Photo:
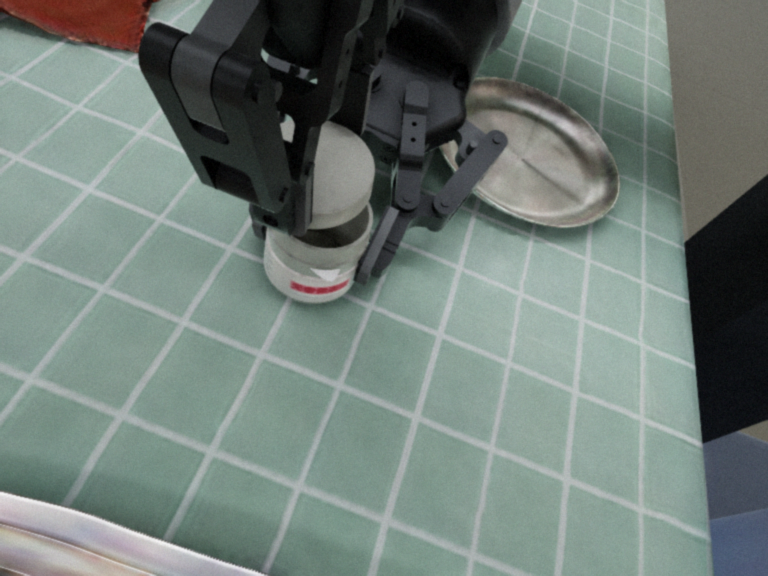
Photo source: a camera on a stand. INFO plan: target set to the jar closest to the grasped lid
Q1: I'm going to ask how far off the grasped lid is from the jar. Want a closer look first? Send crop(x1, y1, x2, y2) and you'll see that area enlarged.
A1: crop(180, 60, 430, 310)
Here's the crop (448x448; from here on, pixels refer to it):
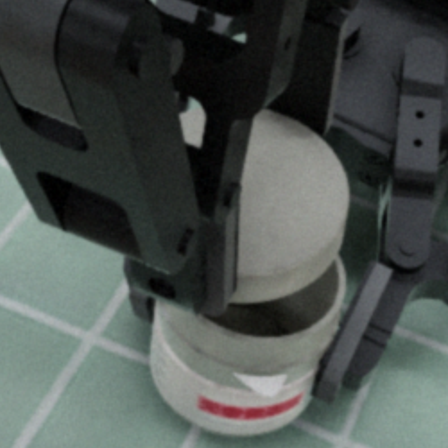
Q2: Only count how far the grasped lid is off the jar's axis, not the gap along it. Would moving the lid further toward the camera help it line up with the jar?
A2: Yes
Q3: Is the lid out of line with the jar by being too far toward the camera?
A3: No
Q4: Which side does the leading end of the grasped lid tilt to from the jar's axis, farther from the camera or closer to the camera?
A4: Farther
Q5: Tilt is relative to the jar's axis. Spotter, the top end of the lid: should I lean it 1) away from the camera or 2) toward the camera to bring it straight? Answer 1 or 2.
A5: 1
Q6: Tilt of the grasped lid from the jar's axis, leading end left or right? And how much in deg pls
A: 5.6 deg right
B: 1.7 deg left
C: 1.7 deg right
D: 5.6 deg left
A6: A
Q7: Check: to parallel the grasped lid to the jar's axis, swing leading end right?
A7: No
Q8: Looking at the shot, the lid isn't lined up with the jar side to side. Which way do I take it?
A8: Right
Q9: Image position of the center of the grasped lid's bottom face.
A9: (238, 215)
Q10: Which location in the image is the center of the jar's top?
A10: (257, 268)
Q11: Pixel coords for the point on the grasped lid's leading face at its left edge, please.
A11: (130, 196)
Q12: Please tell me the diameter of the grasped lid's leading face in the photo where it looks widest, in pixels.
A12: 216 px
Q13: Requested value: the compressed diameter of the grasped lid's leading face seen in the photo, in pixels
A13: 166 px
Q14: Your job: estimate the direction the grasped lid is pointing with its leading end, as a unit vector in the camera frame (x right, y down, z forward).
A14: [-0.15, 0.48, 0.87]
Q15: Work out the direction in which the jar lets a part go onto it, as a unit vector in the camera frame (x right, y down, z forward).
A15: [-0.25, 0.52, 0.82]
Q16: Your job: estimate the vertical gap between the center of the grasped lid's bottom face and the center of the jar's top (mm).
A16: 8 mm
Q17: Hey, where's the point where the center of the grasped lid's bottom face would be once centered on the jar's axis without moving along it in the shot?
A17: (263, 246)
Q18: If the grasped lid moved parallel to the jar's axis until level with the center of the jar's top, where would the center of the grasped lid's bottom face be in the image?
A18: (233, 238)
